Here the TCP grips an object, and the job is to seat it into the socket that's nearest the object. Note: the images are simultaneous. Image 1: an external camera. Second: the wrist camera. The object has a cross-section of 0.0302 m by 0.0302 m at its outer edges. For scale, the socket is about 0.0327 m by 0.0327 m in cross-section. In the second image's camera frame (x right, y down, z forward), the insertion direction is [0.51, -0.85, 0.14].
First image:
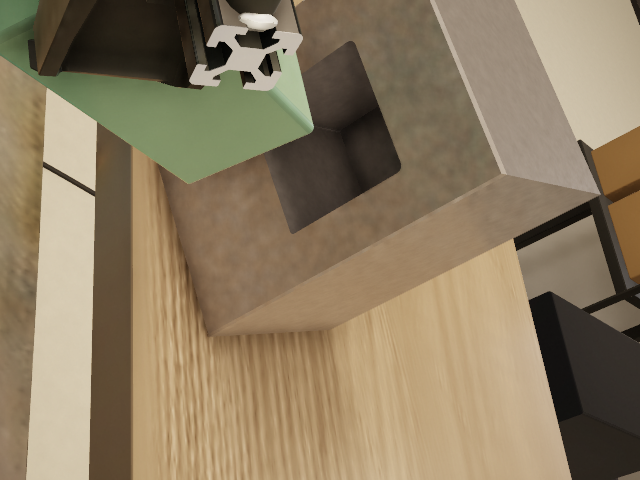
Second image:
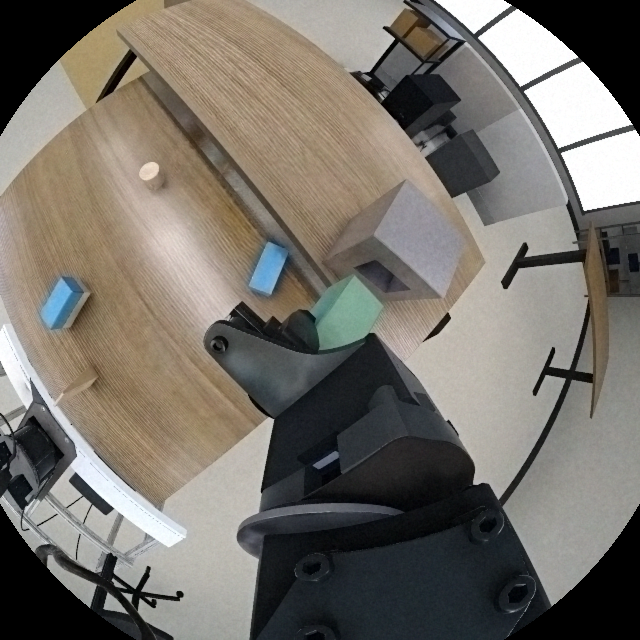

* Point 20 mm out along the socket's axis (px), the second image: (367,302)
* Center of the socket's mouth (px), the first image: (321,138)
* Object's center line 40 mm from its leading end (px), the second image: (325,341)
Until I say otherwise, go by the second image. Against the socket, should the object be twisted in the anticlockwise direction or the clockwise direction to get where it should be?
anticlockwise
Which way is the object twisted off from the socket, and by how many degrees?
Clockwise, 2°
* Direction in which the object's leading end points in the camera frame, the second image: [0.52, -0.72, 0.46]
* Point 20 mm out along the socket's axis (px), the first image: (263,126)
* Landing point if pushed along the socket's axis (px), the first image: (299,113)
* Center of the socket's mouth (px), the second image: (381,278)
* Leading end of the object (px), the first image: (239,99)
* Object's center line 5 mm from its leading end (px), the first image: (227,88)
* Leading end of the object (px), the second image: (355,295)
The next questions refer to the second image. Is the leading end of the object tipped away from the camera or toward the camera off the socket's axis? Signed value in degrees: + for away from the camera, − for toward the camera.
19
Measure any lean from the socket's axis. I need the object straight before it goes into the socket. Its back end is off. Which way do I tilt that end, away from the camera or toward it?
Away from the camera.
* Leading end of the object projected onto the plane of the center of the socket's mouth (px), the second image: (369,271)
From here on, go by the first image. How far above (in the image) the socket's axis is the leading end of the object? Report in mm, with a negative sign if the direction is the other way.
4.3
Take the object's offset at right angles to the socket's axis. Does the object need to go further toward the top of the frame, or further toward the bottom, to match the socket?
Further toward the bottom
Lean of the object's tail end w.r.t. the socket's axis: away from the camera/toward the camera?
Toward
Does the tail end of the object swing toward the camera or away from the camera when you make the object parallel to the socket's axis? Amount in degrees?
Away, 8°
